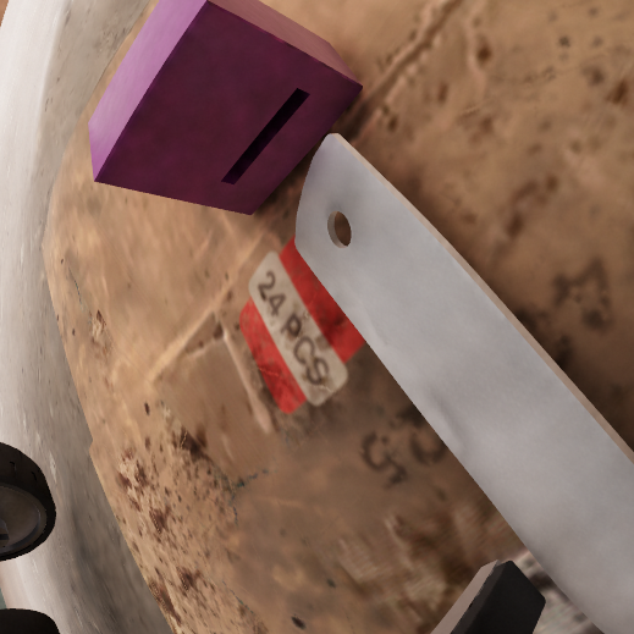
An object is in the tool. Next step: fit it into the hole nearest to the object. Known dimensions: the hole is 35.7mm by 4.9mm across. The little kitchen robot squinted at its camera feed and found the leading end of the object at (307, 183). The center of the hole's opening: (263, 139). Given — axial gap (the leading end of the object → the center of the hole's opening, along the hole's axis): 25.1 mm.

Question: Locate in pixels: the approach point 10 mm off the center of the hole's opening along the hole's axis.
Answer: (275, 164)

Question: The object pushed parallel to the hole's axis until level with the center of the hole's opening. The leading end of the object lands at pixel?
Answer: (270, 114)

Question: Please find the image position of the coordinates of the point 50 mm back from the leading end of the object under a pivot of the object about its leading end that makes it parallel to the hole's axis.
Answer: (414, 384)

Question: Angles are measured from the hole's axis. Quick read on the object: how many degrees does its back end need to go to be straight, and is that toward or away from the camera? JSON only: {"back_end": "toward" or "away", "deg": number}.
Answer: {"back_end": "away", "deg": 4.2}

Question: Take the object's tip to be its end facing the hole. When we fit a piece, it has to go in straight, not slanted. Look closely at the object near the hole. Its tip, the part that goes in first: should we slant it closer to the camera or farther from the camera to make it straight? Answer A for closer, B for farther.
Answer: A

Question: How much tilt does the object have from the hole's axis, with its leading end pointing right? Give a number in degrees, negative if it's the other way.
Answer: -8.9

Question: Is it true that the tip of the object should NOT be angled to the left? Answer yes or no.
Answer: yes

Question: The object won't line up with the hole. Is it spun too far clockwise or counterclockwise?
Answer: It's spun 23.3° too far counterclockwise.

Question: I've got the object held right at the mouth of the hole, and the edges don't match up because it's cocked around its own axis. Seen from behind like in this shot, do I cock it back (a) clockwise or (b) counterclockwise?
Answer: a

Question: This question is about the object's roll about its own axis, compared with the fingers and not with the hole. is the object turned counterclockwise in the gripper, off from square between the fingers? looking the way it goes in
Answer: yes

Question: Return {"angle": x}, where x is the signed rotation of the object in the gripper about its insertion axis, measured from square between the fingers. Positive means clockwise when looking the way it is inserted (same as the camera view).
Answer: {"angle": -21.7}

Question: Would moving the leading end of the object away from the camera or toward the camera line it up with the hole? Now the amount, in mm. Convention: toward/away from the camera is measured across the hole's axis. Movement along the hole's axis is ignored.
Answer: away, 7 mm

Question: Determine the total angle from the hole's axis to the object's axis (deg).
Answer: 9.8°

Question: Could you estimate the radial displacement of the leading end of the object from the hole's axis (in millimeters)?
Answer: 9 mm
